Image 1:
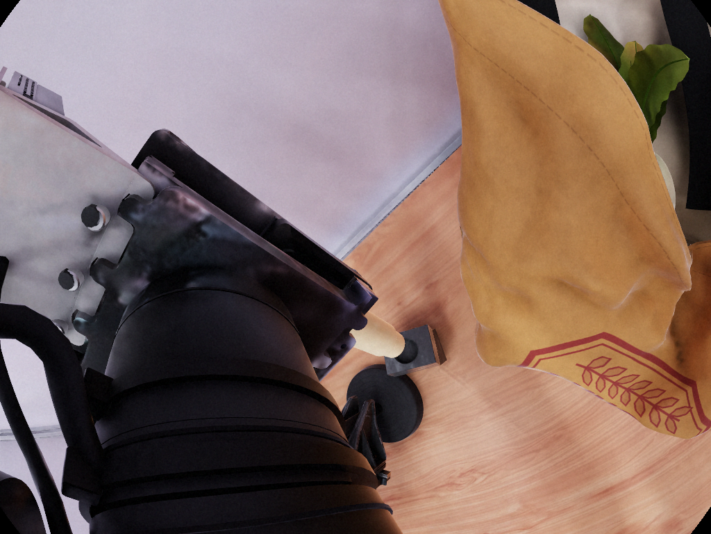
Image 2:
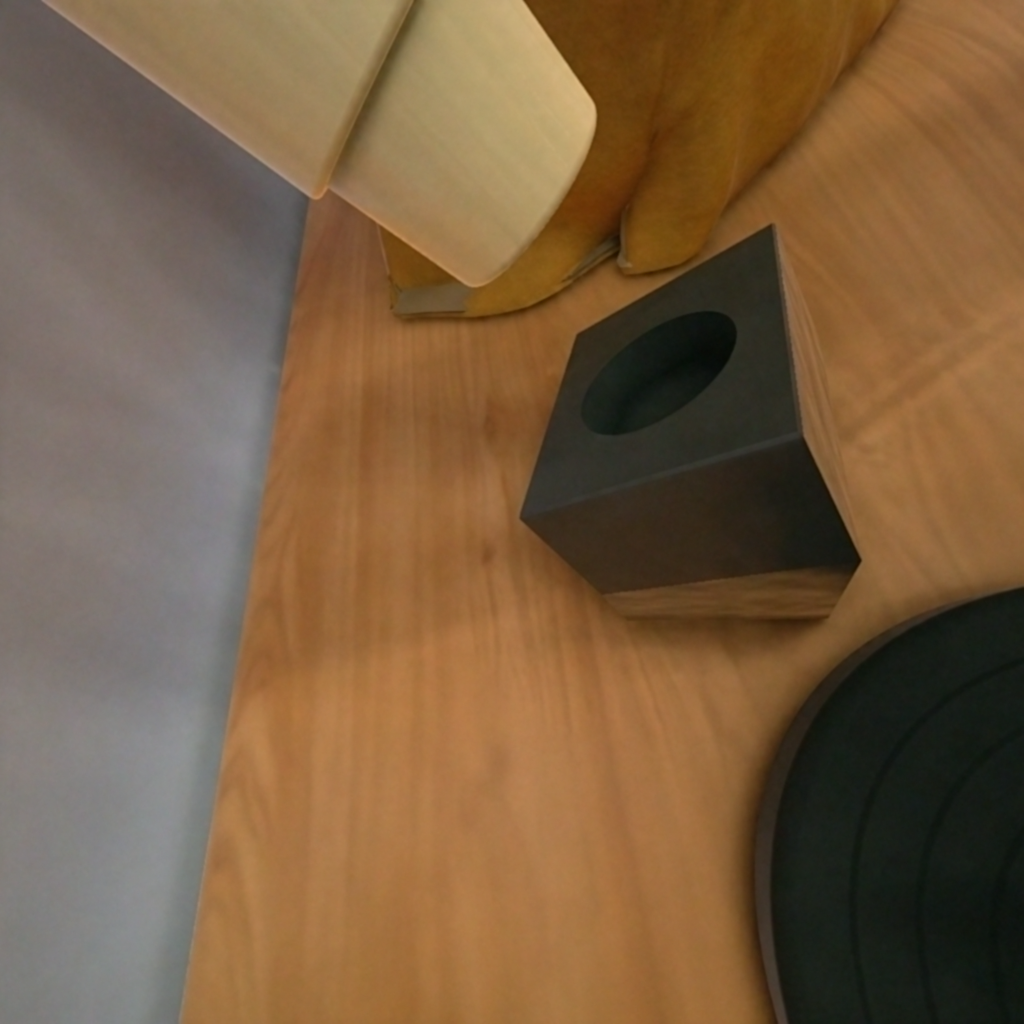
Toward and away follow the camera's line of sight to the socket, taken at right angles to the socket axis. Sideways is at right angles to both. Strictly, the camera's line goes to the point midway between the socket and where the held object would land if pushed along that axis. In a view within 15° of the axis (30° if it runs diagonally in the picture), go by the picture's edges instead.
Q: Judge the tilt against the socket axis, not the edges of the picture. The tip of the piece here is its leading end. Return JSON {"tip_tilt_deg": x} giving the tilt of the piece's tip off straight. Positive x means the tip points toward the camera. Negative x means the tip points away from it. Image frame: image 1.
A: {"tip_tilt_deg": 13}
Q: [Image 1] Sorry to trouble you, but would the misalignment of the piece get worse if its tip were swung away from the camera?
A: No
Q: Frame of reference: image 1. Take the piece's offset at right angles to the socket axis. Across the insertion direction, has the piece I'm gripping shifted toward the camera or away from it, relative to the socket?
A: It has shifted away from the camera.
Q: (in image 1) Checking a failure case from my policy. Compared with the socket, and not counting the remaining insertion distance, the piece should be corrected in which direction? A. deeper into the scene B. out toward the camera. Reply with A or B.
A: B
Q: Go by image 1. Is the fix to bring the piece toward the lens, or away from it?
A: Toward the lens, 2 mm.
